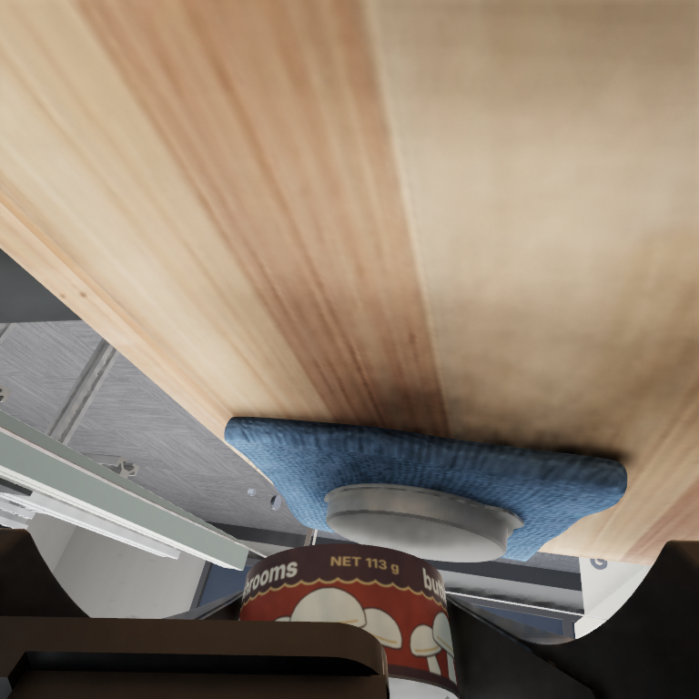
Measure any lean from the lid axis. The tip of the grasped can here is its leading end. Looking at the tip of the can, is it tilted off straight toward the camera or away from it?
Away

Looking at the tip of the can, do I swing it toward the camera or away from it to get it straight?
Toward

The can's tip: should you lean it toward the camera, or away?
toward

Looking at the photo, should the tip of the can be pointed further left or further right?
It should be pointed further right.

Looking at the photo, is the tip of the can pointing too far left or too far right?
It's pointing too far left.

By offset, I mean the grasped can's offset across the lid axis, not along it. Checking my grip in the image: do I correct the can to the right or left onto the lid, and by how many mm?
Right, 20.6 mm

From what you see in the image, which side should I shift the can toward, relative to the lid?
The right
